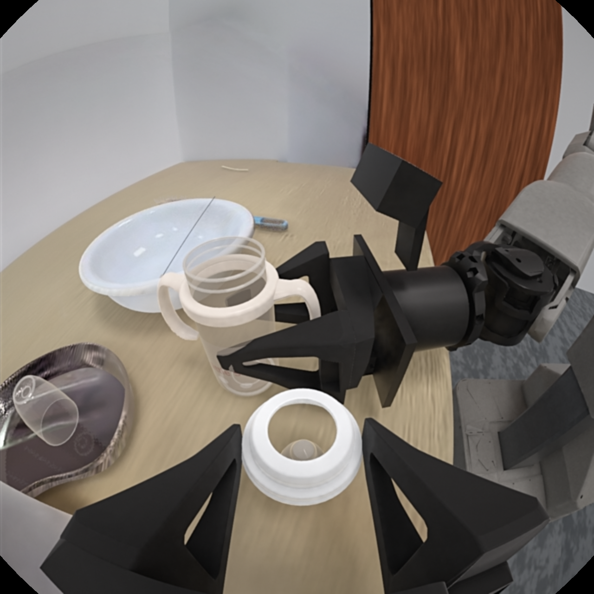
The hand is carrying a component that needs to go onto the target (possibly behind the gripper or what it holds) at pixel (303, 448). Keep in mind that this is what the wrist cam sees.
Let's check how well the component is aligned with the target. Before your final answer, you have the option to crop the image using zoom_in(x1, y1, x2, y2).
zoom_in(190, 350, 390, 550)
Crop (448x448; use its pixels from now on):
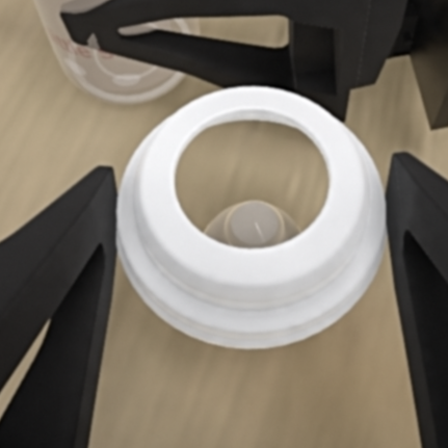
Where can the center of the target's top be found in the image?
x=254, y=221
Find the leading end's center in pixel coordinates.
x=251, y=221
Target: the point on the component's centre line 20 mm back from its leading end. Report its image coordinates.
x=252, y=184
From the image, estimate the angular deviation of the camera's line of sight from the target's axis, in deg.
18 degrees
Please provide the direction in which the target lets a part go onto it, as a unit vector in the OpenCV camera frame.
[0.00, 0.76, 0.65]
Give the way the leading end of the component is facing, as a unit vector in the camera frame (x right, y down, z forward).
[0.00, 0.77, 0.64]
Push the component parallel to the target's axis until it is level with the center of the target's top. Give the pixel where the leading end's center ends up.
x=250, y=229
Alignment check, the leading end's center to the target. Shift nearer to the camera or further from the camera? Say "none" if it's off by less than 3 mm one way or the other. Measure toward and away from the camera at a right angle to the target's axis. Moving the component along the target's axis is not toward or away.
none
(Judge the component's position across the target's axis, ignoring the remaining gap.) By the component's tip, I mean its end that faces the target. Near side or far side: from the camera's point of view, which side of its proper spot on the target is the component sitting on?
Near side
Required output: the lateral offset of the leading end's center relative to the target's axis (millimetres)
1.8 mm
